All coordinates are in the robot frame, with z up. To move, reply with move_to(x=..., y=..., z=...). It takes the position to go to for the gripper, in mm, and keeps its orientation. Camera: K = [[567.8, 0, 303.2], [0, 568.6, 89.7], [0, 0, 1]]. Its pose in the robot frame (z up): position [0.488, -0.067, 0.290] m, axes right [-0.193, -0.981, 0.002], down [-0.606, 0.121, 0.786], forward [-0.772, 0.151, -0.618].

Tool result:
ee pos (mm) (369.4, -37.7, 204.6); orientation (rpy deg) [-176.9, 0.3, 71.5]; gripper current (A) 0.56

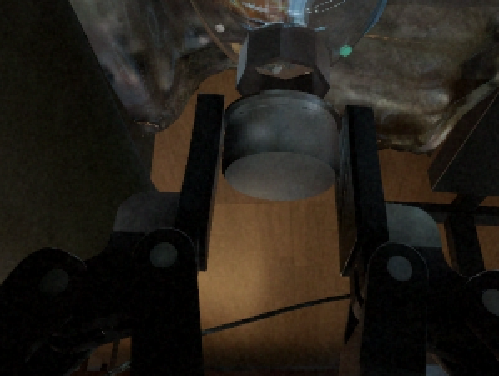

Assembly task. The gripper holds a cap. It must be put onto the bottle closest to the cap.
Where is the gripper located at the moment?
(369.4, -37.7, 204.6)

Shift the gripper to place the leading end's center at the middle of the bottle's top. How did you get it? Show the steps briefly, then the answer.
Now at (369.4, -37.7, 204.6)
Move by (4.2, -1.0, -7.7)
x: 369.4 + 4.2 = 373.6
y: -37.7 - 1.0 = -38.7
z: 204.6 - 7.7 = 196.9
Answer: move_to(x=373.6, y=-38.7, z=196.9)

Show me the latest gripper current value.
0.56 A
